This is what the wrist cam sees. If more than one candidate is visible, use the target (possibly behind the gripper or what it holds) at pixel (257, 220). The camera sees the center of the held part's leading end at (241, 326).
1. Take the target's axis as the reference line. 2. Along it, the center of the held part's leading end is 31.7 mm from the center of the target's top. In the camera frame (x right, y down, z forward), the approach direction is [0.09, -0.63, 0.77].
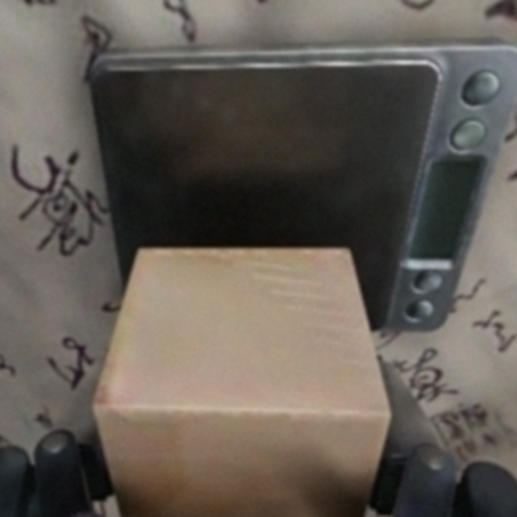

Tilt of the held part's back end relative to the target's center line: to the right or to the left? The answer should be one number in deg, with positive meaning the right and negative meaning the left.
0
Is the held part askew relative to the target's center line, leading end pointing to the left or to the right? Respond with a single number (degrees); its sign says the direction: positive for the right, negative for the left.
0
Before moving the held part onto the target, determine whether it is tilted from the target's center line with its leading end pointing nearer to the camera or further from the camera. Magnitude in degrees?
1 degree further
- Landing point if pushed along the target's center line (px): (243, 267)
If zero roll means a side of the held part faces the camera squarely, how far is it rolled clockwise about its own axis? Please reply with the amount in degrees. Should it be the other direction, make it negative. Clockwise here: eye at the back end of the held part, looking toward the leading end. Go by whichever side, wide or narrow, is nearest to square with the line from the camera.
-1
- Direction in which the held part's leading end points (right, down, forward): [0.08, -0.62, 0.78]
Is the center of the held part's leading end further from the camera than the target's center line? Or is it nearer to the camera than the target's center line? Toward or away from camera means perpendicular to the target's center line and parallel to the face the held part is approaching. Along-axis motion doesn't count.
Further
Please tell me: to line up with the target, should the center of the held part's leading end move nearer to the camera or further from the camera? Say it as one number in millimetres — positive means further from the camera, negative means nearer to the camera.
-19.5
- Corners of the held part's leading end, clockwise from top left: (137, 247), (349, 246), (328, 391), (157, 387)
